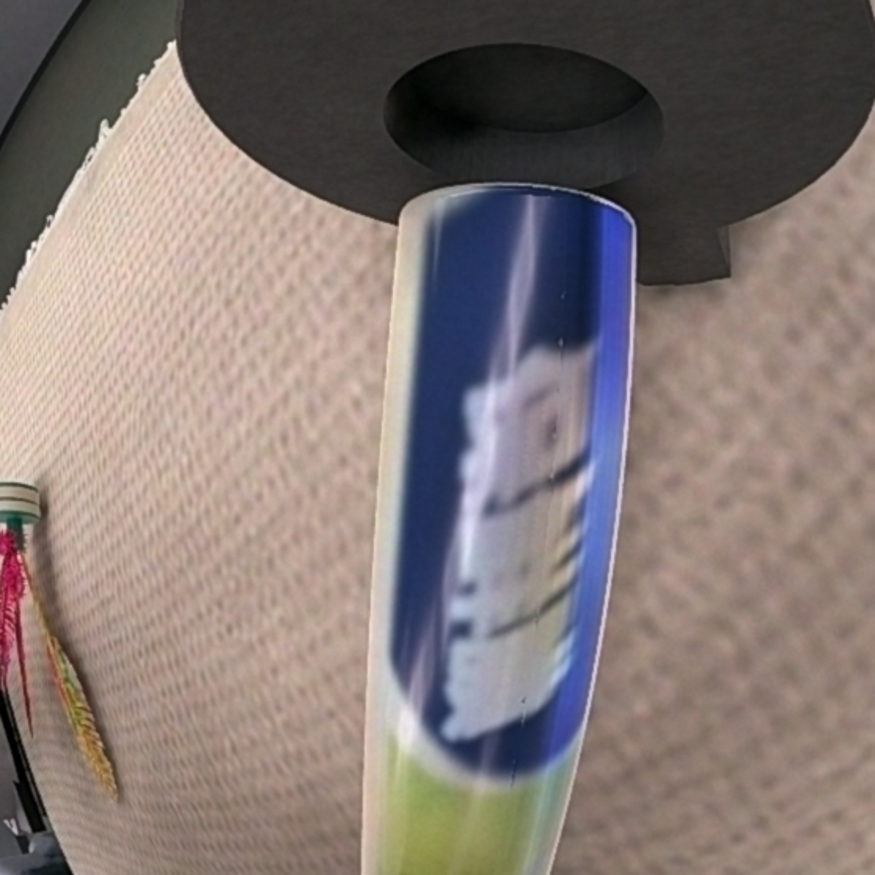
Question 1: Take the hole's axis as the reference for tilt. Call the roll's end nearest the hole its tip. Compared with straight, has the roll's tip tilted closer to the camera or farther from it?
Closer to the camera.

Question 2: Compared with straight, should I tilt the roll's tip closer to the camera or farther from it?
Farther from the camera.

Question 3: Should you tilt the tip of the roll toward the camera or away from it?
away

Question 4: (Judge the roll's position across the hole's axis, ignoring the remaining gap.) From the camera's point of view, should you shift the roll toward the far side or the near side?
The near side

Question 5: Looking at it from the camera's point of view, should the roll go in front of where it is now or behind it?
front
